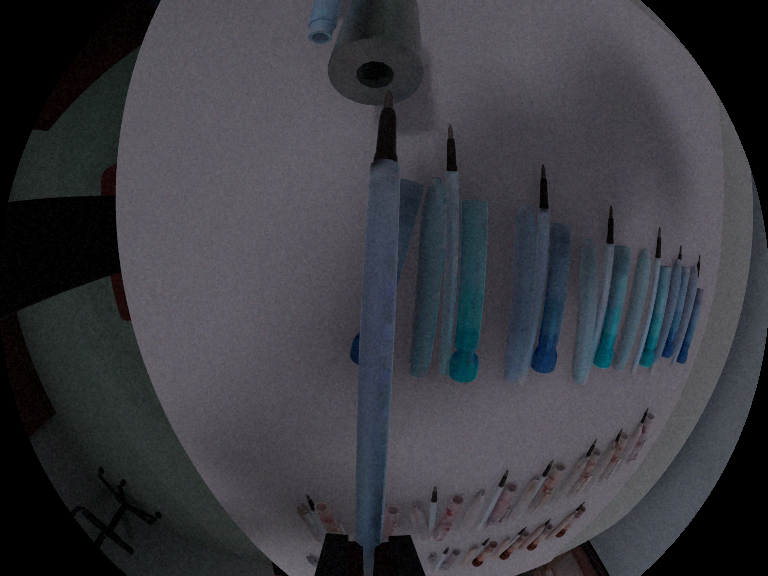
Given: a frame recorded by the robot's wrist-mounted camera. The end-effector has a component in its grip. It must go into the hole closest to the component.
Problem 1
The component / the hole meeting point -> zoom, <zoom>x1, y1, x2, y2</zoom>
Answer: <zoom>280, 10, 460, 190</zoom>
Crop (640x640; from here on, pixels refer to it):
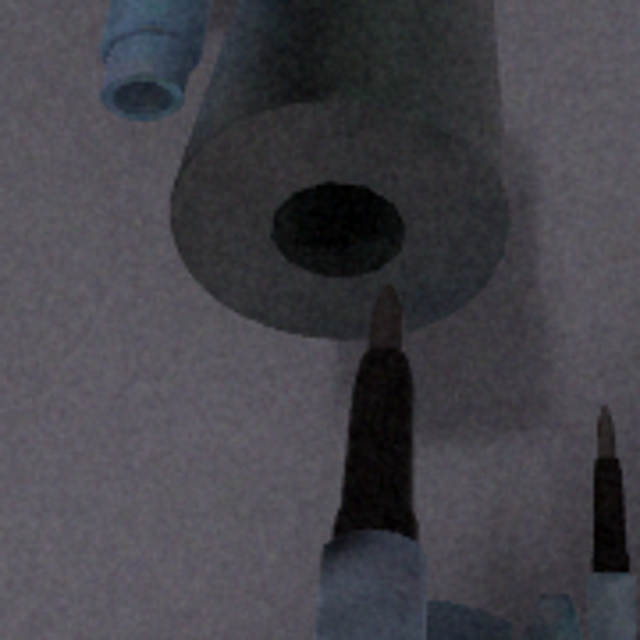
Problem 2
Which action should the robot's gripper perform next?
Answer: Shift the component 4 mm left and 2 mm to the far side. Then guide it straight in.
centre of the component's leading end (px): (389, 286)
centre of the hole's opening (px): (338, 232)
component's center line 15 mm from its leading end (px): (378, 466)
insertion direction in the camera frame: [0.05, -0.99, 0.11]
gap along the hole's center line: 8 mm
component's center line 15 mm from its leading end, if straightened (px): (377, 465)
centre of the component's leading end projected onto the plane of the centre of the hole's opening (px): (393, 212)
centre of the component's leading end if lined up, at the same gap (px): (329, 306)
